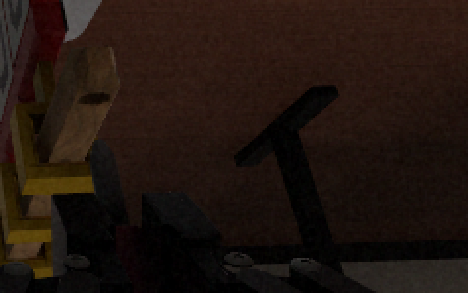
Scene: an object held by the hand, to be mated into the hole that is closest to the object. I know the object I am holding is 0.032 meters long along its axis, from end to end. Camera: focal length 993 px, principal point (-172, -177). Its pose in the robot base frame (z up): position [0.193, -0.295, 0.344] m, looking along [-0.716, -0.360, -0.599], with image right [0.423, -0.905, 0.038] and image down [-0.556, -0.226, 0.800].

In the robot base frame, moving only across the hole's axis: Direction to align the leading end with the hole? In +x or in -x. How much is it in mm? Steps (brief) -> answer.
Move right ≈ 0.7 mm, along [0.66, -0.75, 0.00]
Move away from the camera ≈ 3.3 mm, along [-0.75, -0.66, 0.00]
x: 0.7 × 0.66 + 3.3 × -0.75 = -2.0 mm
=> 2.0 mm -x
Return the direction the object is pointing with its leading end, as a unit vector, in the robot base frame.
[-0.06, -0.07, -1.00]
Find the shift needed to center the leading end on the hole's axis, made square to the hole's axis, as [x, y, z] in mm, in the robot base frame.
[-2.1, -2.7, 0.0]
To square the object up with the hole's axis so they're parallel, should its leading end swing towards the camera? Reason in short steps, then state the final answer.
If it were straight, the object would be seen about 72° from end-on
It's seen about 67° from end-on
Its back end leans 72 - 67 = 5° towards the camera, so its leading end points away from the camera
=> Yes
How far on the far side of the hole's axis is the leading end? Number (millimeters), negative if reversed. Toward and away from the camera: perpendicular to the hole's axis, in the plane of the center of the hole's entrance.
-3.3
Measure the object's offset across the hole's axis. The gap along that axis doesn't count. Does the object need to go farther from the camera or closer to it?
Farther from the camera, by 3.3 mm.
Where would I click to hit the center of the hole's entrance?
(94, 99)
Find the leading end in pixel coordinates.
(99, 140)
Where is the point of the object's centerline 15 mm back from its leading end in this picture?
(113, 215)
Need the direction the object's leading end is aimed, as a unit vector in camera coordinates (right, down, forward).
[0.00, -0.75, 0.67]
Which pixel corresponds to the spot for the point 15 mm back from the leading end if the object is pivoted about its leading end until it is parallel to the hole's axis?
(114, 217)
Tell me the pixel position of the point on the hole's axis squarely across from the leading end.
(103, 145)
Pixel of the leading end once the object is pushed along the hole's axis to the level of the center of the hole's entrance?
(89, 93)
